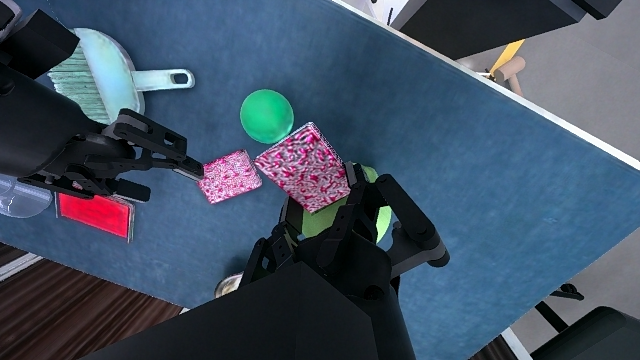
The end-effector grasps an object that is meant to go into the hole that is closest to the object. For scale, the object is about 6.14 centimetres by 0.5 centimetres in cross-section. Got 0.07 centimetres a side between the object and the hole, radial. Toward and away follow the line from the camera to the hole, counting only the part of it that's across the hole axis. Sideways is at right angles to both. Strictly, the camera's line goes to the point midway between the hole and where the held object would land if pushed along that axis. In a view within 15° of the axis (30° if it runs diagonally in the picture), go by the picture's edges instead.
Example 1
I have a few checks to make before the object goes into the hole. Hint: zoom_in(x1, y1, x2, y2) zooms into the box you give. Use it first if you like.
zoom_in(230, 130, 390, 290)
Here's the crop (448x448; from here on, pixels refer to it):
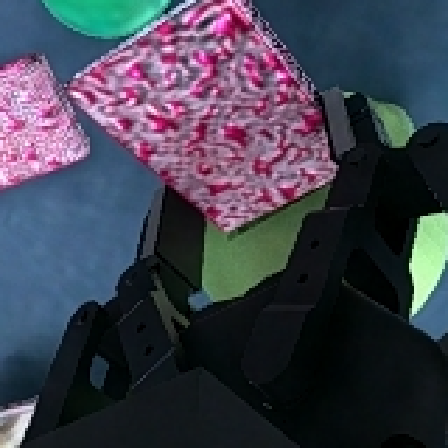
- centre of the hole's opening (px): x=292, y=196
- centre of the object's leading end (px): x=294, y=196
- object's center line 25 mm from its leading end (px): x=259, y=159
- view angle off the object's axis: 45°
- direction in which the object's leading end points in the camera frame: [0.54, 0.57, 0.61]
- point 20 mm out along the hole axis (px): x=265, y=171
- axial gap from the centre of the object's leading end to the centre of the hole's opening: 3 mm
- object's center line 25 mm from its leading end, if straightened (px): x=259, y=164
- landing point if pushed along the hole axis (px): x=298, y=199
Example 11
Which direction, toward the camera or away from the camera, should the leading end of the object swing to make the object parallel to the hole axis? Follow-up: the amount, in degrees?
away, 4°
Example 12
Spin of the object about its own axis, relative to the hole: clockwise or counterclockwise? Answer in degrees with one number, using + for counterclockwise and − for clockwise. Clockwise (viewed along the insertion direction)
-3
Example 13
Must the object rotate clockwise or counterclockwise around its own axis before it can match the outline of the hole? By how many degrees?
counterclockwise, 3°
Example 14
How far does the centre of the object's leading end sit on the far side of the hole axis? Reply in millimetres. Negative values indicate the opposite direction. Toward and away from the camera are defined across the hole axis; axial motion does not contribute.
-3
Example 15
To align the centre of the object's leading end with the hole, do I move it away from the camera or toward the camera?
away
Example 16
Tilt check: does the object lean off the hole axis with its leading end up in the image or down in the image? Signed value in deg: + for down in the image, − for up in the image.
3
